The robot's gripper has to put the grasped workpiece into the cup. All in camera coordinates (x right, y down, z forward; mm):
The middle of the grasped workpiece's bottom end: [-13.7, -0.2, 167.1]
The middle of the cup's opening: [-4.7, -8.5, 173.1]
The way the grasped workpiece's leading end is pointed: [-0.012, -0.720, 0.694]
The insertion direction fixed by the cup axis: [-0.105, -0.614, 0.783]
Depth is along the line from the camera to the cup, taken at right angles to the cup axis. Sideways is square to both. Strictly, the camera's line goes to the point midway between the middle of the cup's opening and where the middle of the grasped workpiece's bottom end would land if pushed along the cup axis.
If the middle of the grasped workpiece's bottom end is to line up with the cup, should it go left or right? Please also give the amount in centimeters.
1.02 cm right
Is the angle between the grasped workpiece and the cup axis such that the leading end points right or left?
Right
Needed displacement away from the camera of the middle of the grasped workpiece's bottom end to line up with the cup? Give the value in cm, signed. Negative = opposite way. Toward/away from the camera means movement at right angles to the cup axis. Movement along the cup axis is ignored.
-0.23
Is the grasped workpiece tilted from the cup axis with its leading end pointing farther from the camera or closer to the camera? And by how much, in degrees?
8° closer
